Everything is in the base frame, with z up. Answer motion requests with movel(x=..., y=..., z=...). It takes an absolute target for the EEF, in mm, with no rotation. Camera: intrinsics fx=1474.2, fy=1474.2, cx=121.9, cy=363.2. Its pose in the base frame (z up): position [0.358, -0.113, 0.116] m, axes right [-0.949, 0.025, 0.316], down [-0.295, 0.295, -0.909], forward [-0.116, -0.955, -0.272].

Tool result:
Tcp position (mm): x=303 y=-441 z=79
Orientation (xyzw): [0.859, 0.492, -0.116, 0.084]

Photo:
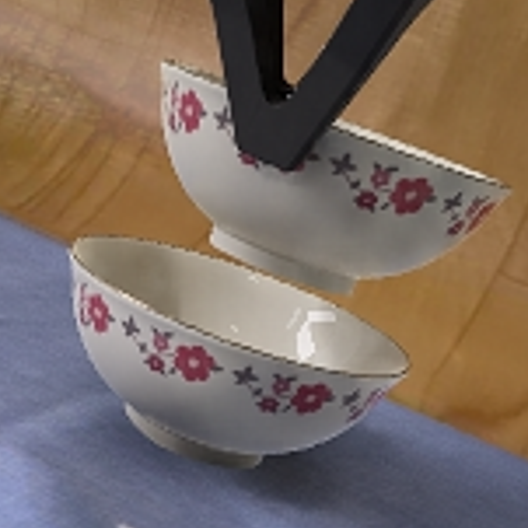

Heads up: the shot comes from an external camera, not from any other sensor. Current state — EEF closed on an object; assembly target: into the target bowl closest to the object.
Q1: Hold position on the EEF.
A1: movel(x=303, y=-441, z=79)
